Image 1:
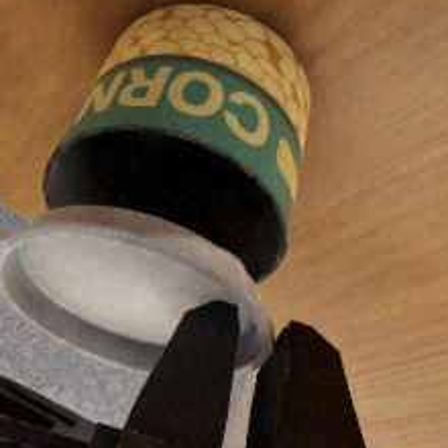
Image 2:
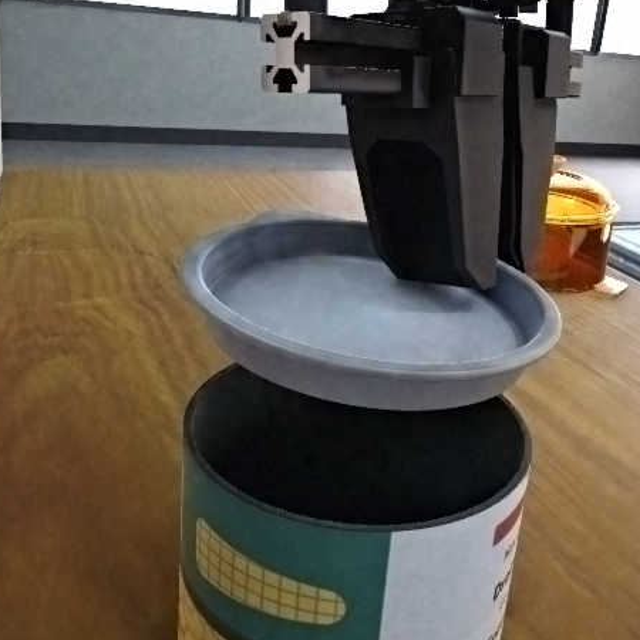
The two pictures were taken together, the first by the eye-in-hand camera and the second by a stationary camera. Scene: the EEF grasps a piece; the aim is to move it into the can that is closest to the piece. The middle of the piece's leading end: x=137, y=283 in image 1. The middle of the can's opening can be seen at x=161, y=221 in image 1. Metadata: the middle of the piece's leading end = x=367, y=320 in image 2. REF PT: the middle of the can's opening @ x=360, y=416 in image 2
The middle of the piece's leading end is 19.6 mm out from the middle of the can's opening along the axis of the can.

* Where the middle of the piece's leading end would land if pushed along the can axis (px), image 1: x=160, y=220
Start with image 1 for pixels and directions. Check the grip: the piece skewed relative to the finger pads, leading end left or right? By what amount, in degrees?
1 deg right
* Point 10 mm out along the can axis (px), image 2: x=365, y=368
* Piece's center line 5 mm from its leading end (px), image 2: x=371, y=295
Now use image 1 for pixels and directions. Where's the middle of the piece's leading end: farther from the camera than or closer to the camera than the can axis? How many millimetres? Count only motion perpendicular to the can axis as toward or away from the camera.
0 mm
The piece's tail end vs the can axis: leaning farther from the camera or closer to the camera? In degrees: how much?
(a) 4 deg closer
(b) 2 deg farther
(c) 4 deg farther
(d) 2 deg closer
c
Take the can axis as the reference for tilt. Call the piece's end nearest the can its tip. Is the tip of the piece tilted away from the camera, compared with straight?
No
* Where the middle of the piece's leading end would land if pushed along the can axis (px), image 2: x=358, y=416
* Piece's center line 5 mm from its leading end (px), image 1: x=131, y=301
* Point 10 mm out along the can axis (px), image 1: x=150, y=252
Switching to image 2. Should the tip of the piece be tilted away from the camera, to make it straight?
No
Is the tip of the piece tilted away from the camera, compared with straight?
Yes
